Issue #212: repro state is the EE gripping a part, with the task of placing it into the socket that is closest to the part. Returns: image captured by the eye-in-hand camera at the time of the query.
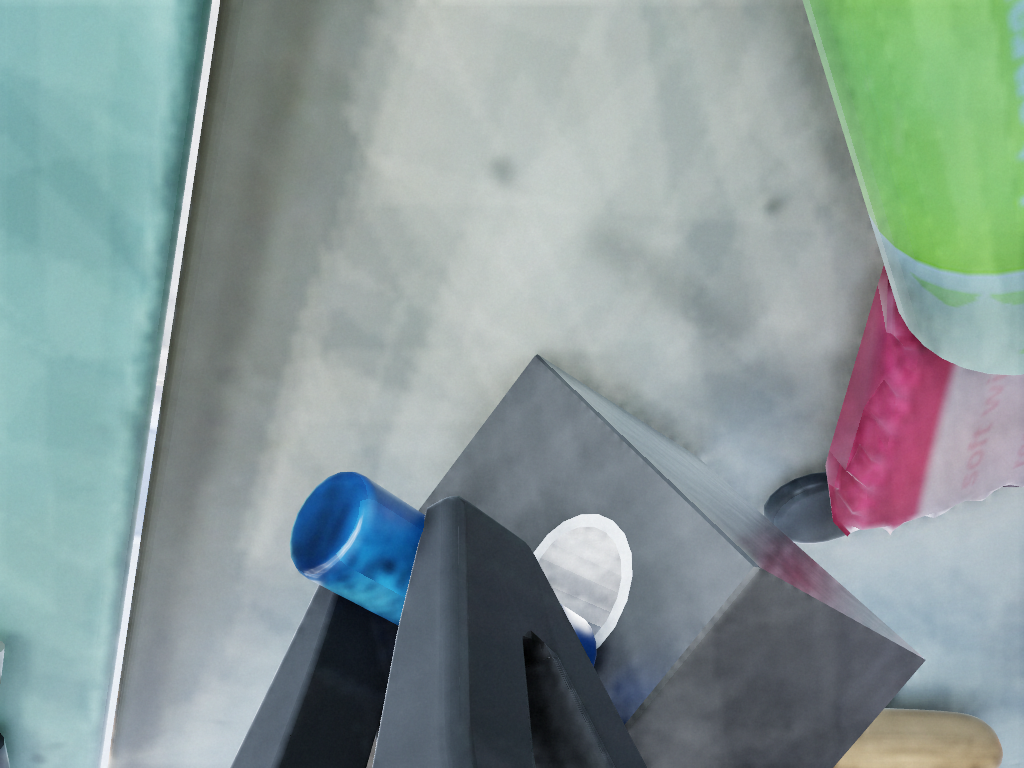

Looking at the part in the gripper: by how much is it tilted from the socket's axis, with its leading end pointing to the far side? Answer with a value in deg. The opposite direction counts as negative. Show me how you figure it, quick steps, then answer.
If it were straight, the part would be seen about 43° from end-on
It's seen about 36° from end-on
Its rear end leans 43 - 36 = 7° to the near side, so its leading end points to the far side
So: 7

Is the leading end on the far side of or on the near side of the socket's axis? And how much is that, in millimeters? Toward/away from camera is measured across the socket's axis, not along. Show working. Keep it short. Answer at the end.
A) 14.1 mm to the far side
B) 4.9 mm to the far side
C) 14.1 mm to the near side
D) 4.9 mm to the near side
Leading end at (564, 659), socket at (572, 587)
Gap along the axis ≈ 2.0 mm
Pushed straight in, it lands at (575, 663)
Its miss has a component of 29.4 px to the near side
Scale that way ≈ 5.95 px/mm
Offset = 29.4 / 5.95 = 4.9 mm
So: D
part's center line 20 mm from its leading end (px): (467, 605)
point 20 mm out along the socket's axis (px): (460, 538)
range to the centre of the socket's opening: 13.1 cm
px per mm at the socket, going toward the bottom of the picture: 8.0
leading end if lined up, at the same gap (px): (561, 583)
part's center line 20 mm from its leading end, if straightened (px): (445, 616)
